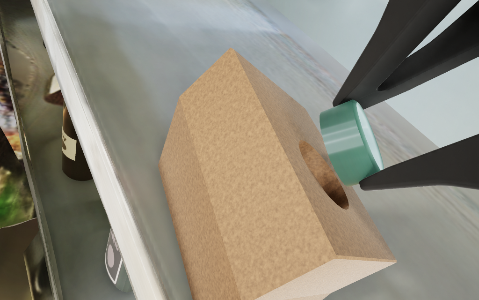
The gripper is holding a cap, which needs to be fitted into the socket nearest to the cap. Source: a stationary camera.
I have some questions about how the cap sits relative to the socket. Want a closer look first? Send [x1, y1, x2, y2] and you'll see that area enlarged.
[290, 110, 440, 260]
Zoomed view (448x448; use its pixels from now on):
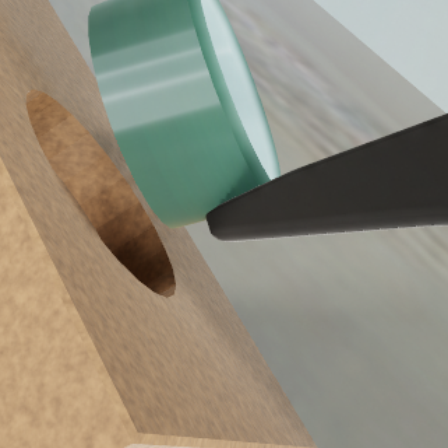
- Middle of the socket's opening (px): (101, 188)
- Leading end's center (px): (137, 114)
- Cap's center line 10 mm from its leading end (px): (222, 85)
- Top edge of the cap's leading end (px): (96, 3)
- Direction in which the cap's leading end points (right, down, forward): [-0.82, 0.32, 0.47]
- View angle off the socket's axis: 77°
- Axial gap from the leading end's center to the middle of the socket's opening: 8.9 mm
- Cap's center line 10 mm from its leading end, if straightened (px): (211, 64)
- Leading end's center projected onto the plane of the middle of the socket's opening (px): (75, 155)
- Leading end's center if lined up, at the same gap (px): (164, 148)

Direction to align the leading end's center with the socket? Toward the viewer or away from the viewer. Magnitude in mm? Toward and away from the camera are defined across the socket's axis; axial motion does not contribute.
Away, 1.2 mm

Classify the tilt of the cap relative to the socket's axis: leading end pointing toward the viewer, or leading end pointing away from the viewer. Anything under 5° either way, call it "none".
none

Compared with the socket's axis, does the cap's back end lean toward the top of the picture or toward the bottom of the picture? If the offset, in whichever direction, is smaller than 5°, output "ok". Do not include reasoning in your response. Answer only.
Down
